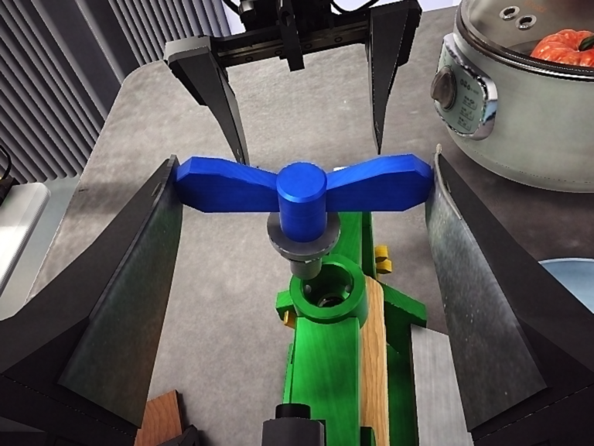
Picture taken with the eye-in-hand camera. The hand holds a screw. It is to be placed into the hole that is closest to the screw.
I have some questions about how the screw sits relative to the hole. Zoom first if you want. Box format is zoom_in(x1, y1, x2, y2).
zoom_in(200, 160, 350, 310)
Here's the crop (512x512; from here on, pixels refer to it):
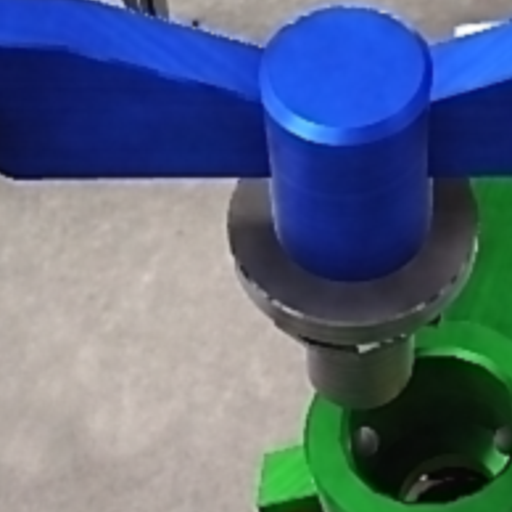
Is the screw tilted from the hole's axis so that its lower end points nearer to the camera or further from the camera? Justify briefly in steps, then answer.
If it were straight, the screw would be seen about 36° from end-on
It's seen about 28° from end-on
Its top leans 36 - 28 = 8° nearer to the camera, so its lower end points further from the camera
Answer: further
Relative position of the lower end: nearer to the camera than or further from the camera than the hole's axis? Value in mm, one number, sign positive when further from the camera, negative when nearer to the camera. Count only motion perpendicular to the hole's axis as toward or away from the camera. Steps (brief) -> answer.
Lower end at [359, 367], hole at [430, 422]
Gap along the axis ≈ 8.2 mm
Pushed straight in, it lands at [371, 408]
Its miss has a component of 29.4 px further from the camera
Scale that way ≈ 7.27 px/mm
Offset = 29.4 / 7.27 = 4.0 mm
Answer: 4.0
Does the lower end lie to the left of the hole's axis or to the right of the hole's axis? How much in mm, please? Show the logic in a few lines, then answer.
Lower end at [359, 367], hole at [430, 422]
Gap along the axis ≈ 8.2 mm
Pushed straight in, it lands at [371, 408]
Its miss has a component of 54.3 px to the left
Scale that way ≈ 8.67 px/mm
Offset = 54.3 / 8.67 = 6.3 mm
Answer: 6.3 mm left
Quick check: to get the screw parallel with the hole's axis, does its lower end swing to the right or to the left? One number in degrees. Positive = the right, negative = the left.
7
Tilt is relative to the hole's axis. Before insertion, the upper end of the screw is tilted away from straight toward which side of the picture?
Right
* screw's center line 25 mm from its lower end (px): [353, 245]
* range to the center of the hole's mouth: 17.1 cm
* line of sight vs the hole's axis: 34 degrees
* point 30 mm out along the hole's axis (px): [392, 257]
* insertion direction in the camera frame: [0.18, 0.65, 0.74]
